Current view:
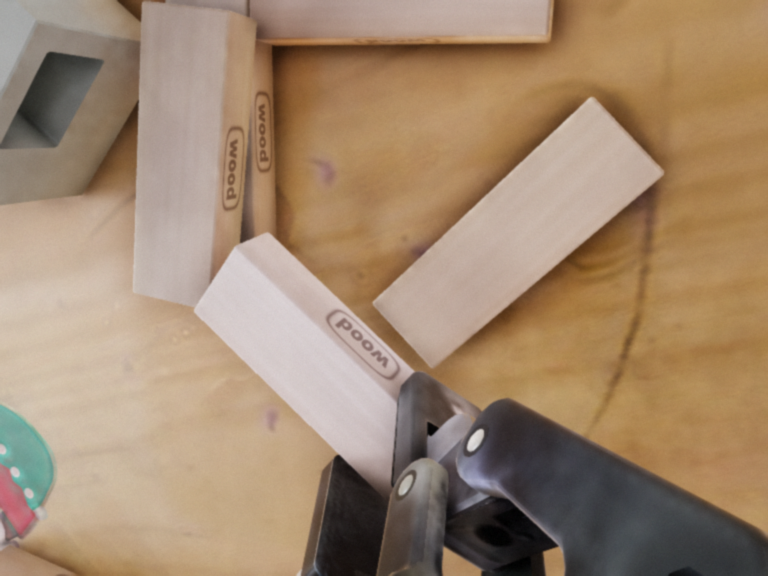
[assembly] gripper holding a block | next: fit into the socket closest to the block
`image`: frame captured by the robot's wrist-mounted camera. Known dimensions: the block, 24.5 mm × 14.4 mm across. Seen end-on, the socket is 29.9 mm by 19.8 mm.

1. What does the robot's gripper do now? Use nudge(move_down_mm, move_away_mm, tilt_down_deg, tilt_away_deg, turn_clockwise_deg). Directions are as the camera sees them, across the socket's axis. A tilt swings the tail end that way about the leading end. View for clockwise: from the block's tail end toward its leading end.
nudge(-0.3, -0.4, -1, 1, 9)

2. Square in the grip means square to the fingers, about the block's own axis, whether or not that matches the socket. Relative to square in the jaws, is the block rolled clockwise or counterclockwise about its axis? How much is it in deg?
9° counterclockwise
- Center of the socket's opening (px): (52, 103)
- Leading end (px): (230, 270)
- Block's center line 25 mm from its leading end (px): (300, 338)
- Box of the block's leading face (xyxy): [191, 230, 268, 311]
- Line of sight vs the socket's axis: 57°
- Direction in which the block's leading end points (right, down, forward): [-0.72, -0.68, 0.08]

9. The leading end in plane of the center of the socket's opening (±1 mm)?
No
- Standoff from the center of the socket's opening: 64 mm
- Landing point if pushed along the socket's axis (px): (52, 105)
